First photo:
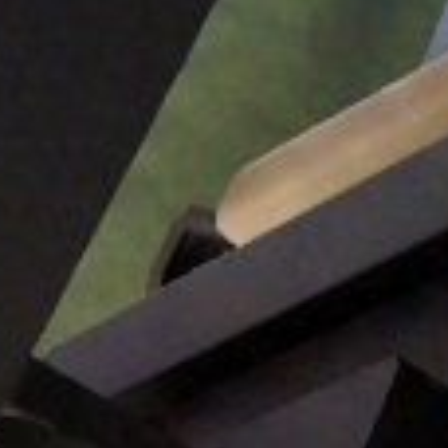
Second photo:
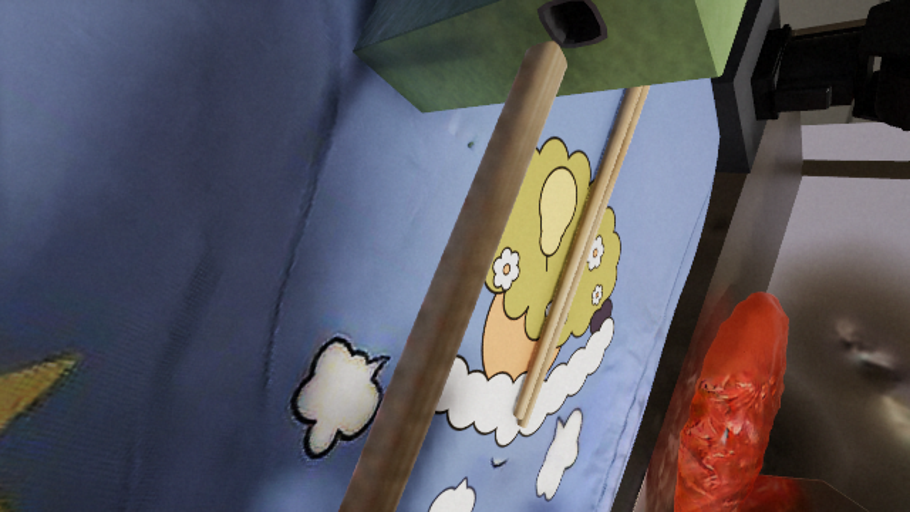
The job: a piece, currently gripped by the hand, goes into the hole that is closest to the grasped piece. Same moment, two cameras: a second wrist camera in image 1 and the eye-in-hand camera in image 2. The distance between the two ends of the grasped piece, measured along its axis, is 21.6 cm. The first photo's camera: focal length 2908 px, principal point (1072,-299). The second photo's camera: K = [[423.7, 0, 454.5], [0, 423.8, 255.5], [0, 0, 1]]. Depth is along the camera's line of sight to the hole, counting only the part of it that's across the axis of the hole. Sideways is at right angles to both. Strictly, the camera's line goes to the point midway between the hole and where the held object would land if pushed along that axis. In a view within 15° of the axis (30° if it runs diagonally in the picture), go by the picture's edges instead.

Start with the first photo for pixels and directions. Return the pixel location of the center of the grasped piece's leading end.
(252,217)

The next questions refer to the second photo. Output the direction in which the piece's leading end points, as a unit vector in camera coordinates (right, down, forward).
[0.36, -0.90, 0.25]

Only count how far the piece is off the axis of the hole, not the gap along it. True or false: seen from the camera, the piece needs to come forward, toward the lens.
True

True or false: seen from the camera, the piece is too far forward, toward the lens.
False

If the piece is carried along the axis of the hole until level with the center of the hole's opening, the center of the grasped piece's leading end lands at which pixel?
(557,32)

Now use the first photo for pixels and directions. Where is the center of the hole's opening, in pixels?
(220,282)

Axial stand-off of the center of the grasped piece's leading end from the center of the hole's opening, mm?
5 mm

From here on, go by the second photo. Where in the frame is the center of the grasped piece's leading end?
(548,53)

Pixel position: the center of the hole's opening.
(572,23)

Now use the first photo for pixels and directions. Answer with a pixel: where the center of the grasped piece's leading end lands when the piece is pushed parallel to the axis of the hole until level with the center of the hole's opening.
(225,238)

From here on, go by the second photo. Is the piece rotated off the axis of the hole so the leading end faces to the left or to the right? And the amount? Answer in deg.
0°

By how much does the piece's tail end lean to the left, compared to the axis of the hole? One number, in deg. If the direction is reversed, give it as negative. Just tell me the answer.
0

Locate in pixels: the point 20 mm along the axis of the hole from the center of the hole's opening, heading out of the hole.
(531,124)

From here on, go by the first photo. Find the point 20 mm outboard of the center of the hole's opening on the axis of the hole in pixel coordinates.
(344,187)

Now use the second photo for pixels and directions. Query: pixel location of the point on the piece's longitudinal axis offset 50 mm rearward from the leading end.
(444,315)

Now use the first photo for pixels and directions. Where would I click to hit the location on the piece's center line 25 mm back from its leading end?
(424,125)
